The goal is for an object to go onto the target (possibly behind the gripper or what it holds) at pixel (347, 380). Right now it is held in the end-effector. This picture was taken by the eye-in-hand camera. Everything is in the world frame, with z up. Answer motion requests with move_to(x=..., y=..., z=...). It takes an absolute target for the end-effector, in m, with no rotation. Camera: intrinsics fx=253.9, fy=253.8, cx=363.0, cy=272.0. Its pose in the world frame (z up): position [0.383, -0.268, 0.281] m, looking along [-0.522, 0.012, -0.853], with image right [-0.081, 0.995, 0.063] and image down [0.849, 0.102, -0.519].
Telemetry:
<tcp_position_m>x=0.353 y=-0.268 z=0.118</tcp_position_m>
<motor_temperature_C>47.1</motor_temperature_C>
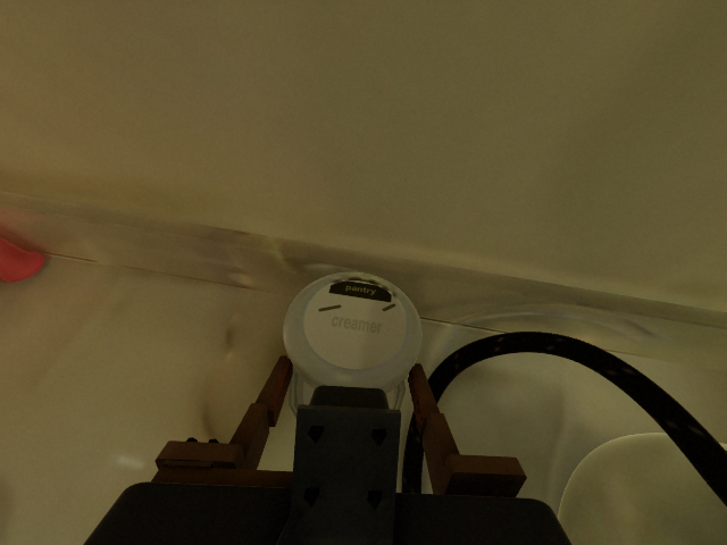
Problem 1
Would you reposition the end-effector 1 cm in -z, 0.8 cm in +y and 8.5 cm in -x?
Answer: move_to(x=0.268, y=-0.260, z=0.108)
